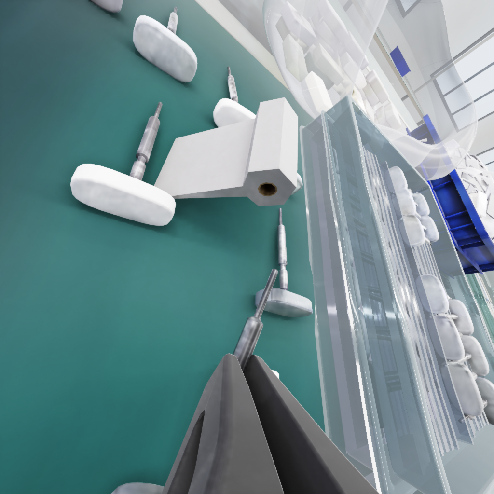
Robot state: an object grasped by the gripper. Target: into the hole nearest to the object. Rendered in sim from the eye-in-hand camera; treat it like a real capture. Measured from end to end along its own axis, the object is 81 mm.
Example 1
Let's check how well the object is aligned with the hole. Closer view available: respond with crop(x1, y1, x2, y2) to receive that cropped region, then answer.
crop(170, 160, 410, 400)
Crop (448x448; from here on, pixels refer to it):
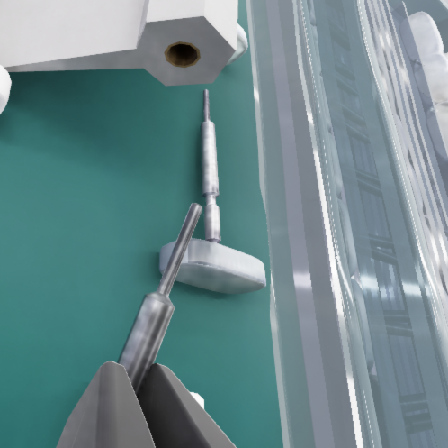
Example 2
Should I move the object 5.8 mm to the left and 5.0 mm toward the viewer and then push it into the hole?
Not yet. Swing the object's tail end 17 degrees to the right and 9 degrees toward the viewer, pivoting on its leading end. Then make that move, and slide it straight in.
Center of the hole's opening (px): (182, 55)
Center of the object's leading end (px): (197, 204)
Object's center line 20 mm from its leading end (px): (157, 306)
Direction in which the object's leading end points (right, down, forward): [0.40, -0.87, 0.28]
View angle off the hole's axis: 46 degrees
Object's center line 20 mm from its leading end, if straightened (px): (190, 314)
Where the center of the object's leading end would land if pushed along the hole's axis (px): (206, 72)
